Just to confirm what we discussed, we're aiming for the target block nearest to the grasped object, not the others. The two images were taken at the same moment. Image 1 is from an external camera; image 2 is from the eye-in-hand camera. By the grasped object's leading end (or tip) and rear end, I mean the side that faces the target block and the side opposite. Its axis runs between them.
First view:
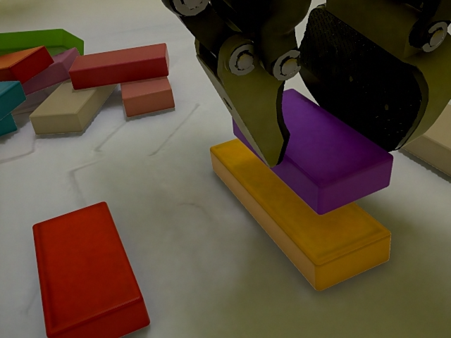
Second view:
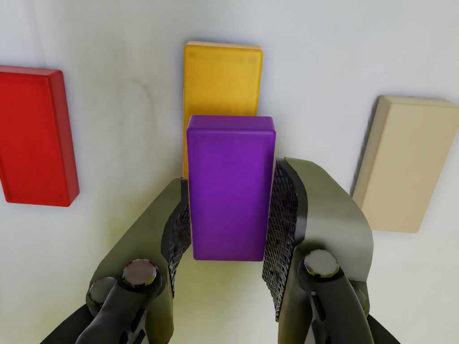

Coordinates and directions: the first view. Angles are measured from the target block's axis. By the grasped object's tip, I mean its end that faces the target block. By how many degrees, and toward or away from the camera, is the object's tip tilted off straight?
4 degrees, away from the camera.
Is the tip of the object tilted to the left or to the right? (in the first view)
The tip is tilted to the left.
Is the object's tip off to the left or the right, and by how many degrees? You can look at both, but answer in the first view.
The left, 3°
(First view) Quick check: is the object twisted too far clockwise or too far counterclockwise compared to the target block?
counterclockwise
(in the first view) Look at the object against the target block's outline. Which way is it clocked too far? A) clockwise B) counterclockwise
B
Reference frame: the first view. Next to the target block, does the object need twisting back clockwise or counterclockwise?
clockwise
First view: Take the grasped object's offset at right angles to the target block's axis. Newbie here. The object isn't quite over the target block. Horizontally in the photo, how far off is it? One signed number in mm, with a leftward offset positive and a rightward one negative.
-7.6 mm
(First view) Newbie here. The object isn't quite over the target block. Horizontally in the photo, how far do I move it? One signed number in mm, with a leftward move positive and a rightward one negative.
+7.6 mm
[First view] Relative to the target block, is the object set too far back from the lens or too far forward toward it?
Too far forward toward the lens, 1.7 mm.
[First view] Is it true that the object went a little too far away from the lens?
No
